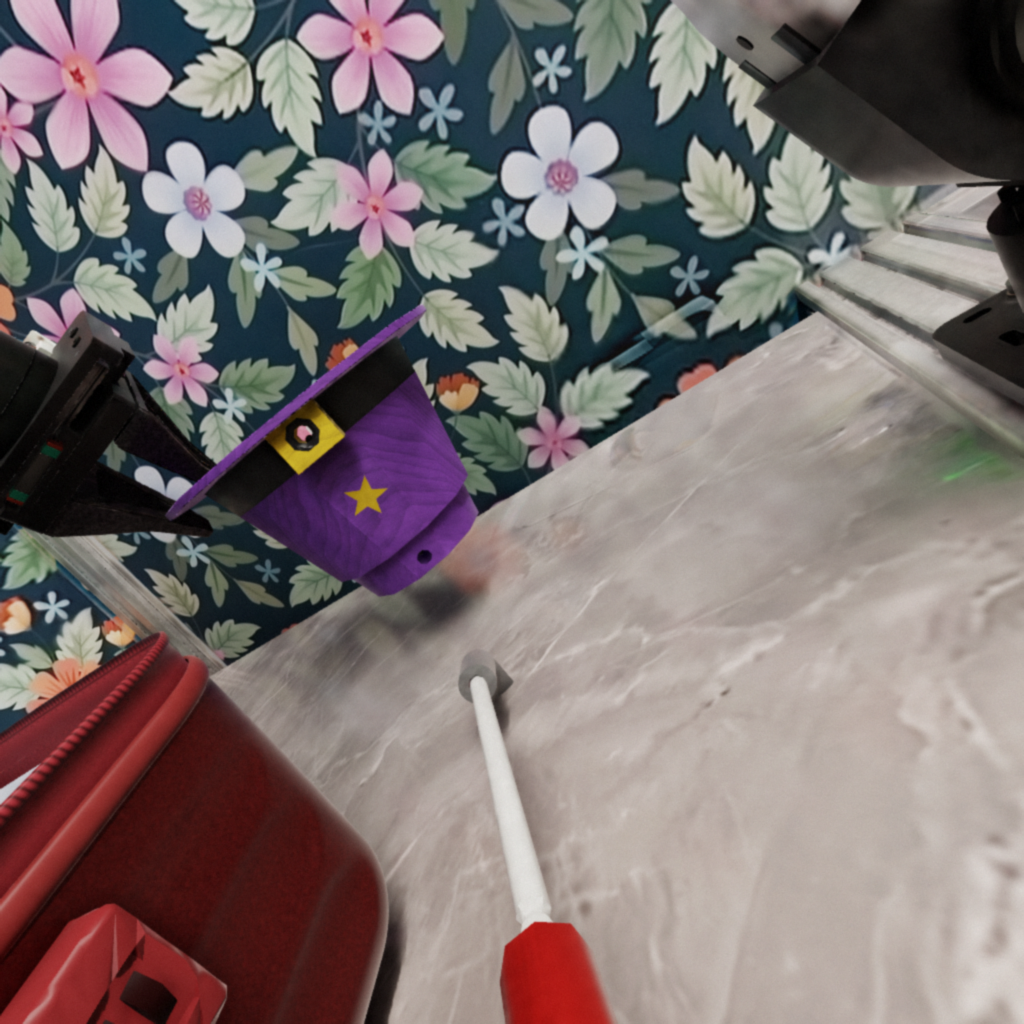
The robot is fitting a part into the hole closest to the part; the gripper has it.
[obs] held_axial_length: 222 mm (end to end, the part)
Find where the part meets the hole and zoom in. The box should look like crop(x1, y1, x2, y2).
crop(430, 620, 530, 720)
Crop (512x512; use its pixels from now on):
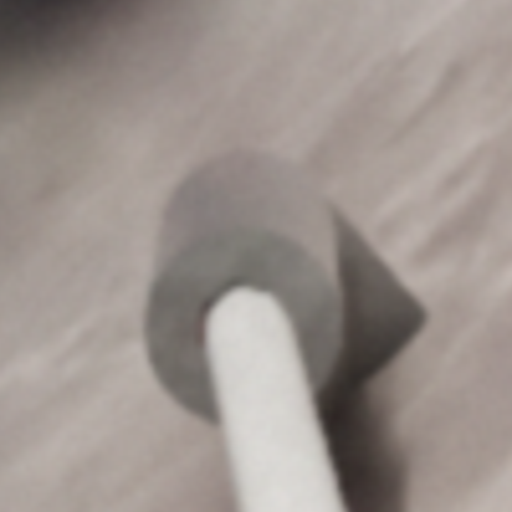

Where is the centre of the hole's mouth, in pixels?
(243, 328)

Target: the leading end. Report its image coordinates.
(239, 299)

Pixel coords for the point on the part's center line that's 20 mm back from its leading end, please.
(260, 384)

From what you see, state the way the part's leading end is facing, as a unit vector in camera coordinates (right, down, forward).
[-0.13, -0.04, 0.99]

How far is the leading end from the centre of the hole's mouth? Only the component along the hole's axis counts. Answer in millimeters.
Unclear from nearly end-on: roughly 0 to 7 mm. A side view would settle it.

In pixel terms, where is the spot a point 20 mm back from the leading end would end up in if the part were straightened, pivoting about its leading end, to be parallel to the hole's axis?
(236, 359)

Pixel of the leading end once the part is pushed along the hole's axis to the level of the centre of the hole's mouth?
(239, 294)

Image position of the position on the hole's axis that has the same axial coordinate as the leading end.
(243, 334)

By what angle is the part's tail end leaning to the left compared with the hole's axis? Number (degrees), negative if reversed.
-5

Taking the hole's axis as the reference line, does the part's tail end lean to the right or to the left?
right

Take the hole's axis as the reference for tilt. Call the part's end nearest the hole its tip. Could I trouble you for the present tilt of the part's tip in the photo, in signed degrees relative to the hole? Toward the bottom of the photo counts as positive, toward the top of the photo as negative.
-5°

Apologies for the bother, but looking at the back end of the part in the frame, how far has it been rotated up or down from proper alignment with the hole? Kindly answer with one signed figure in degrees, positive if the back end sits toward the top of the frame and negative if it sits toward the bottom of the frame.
-5°

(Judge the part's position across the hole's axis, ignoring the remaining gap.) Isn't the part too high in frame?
Yes

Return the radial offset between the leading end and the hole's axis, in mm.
2.6
